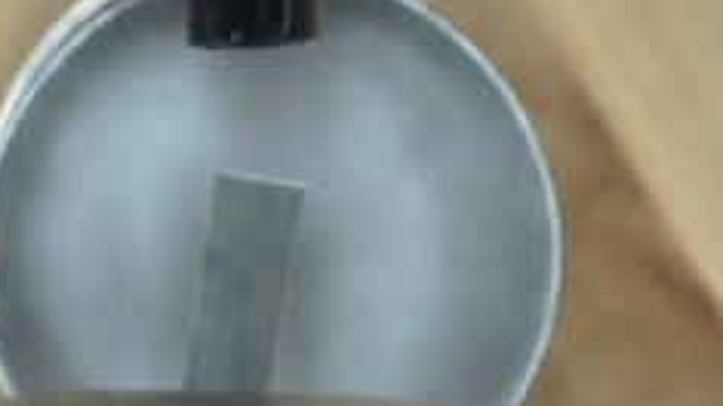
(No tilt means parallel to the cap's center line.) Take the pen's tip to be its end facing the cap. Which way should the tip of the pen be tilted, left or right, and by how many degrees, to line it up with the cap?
Left, 11.8 degrees
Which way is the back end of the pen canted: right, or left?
It's canted left.
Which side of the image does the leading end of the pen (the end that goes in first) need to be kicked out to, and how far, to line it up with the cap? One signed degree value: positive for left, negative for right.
11.8°
